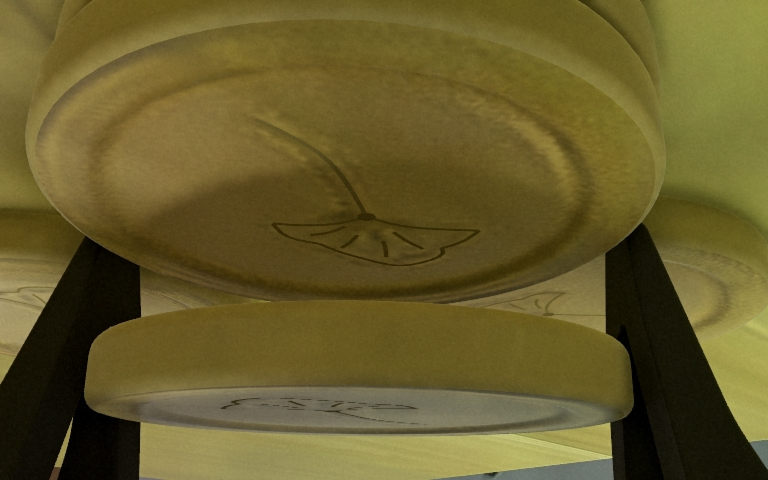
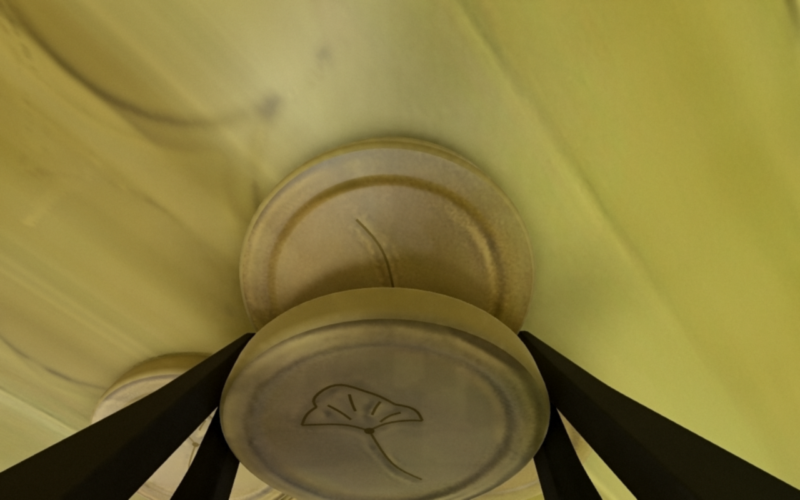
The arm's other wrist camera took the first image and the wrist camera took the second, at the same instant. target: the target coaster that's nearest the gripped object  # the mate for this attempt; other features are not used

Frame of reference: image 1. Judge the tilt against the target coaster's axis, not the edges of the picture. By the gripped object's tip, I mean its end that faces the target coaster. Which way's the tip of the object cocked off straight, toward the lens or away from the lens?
Toward
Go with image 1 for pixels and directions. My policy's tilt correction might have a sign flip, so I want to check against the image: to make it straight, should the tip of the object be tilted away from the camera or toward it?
The tip should be tilted away from the camera.
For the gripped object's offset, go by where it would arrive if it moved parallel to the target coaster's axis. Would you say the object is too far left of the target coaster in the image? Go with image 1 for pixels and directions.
No
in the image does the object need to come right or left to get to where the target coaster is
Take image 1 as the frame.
left
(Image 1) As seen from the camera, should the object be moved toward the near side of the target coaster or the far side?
near
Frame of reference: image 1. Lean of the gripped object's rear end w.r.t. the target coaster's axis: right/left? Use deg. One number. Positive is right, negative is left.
1
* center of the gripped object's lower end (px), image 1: (362, 357)
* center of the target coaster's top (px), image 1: (349, 212)
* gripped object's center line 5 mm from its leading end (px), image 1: (361, 390)
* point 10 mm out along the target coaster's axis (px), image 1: (346, 283)
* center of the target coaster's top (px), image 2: (388, 296)
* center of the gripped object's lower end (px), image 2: (387, 405)
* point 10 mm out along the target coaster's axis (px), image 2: (388, 318)
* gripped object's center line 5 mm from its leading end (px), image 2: (386, 422)
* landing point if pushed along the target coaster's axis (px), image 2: (387, 371)
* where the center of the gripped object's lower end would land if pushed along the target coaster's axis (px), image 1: (364, 283)
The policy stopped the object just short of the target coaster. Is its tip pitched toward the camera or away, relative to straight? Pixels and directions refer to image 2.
Its tip is pitched toward the camera.
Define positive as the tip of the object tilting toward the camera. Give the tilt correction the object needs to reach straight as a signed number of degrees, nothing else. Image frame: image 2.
-6
